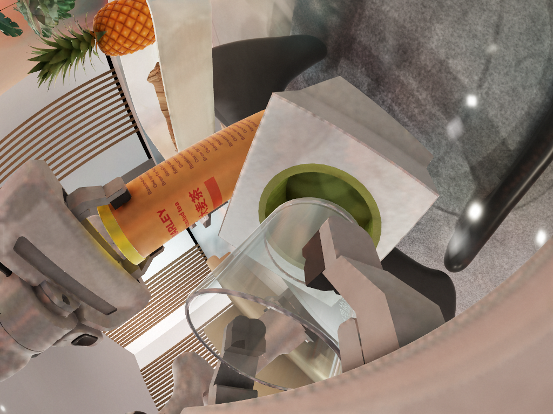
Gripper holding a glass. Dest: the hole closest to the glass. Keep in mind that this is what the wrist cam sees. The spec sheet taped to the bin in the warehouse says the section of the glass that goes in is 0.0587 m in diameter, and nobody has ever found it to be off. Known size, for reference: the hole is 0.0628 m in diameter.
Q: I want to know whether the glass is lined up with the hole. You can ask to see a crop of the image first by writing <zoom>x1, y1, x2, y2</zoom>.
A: <zoom>150, 70, 460, 380</zoom>
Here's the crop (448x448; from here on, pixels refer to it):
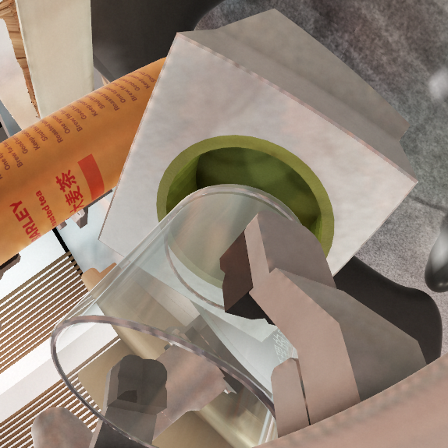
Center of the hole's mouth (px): (240, 224)
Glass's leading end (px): (237, 250)
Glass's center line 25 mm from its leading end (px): (217, 292)
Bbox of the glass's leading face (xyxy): [169, 182, 311, 304]
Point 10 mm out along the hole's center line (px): (233, 238)
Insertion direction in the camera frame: [0.38, -0.45, 0.81]
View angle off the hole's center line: 34°
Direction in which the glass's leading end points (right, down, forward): [0.38, -0.44, 0.82]
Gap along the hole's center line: 9 mm
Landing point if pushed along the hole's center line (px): (243, 237)
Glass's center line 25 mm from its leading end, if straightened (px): (217, 293)
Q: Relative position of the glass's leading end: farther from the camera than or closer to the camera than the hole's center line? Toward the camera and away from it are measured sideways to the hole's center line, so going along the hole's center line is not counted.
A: Farther
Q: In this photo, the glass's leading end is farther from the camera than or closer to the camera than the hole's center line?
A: Farther
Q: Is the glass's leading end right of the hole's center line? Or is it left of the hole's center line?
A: Right
